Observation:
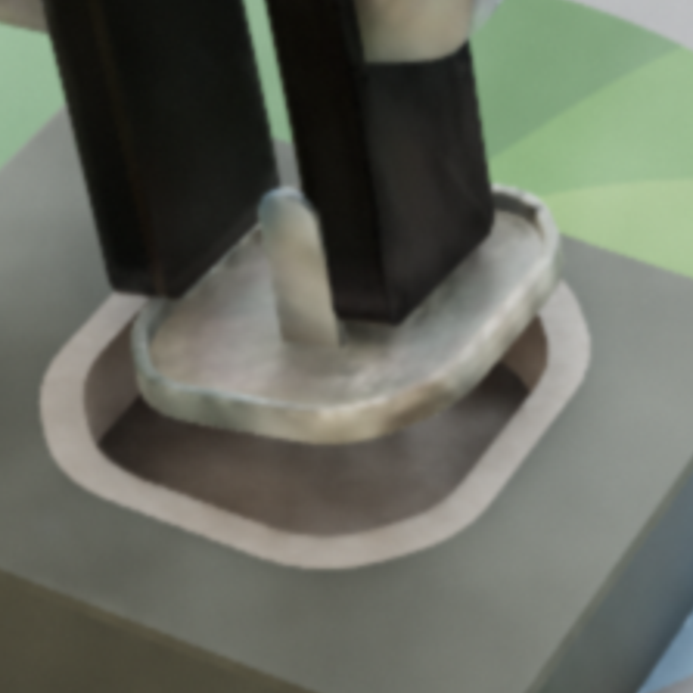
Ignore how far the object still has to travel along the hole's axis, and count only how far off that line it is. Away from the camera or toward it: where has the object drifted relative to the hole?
Away from it
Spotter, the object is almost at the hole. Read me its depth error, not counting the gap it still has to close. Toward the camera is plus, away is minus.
-2 mm
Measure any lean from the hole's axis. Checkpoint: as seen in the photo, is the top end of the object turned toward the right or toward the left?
left
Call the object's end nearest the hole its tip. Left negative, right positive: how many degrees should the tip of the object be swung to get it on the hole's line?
-11°
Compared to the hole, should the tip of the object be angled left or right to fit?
Left.
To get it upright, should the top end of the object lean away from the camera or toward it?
toward
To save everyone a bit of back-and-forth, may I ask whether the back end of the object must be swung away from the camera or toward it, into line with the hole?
Toward
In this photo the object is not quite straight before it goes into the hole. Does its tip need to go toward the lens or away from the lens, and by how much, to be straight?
Away from the lens, 7°
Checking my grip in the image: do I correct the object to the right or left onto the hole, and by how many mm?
Left, 3 mm
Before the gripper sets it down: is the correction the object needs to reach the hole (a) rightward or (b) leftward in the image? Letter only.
b
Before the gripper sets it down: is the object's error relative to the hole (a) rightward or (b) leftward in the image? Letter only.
a
